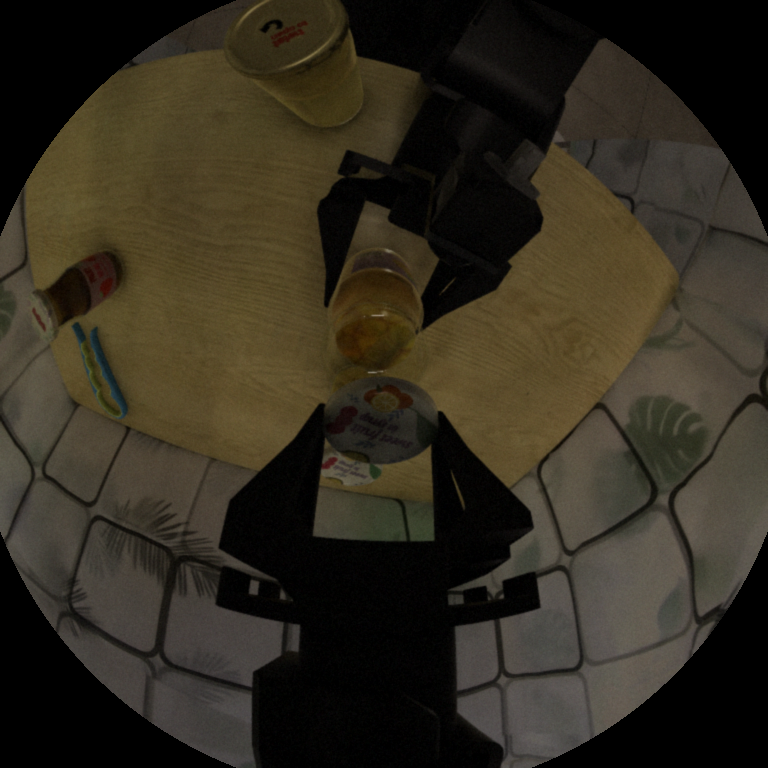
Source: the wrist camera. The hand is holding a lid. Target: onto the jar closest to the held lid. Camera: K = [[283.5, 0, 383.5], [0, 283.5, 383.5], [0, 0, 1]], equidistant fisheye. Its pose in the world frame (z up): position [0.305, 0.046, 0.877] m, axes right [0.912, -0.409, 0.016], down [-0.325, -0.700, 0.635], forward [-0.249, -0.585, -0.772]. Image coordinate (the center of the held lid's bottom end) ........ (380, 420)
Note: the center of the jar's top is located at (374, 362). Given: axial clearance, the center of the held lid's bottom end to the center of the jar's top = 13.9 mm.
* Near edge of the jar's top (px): (374, 312)

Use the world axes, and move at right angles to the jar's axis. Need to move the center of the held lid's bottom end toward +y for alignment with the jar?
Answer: Yes

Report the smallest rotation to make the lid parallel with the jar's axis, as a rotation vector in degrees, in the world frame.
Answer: [0, 0, 0]
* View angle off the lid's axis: 47°
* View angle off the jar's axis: 35°

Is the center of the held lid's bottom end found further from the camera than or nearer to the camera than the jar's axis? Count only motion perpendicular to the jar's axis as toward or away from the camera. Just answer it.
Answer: Further

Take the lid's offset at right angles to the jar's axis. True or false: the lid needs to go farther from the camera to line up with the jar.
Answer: False
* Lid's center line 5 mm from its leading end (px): (380, 427)

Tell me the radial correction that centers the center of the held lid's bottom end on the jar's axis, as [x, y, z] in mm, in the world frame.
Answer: [8.6, 25.7, 0.0]

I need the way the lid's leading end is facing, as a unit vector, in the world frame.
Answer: [0.01, 0.01, -1.00]

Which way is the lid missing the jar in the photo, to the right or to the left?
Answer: It's missing it to the right.

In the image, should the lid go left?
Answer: Yes
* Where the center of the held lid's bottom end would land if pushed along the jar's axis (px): (380, 402)
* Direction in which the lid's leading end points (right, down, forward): [-0.01, -0.64, 0.77]
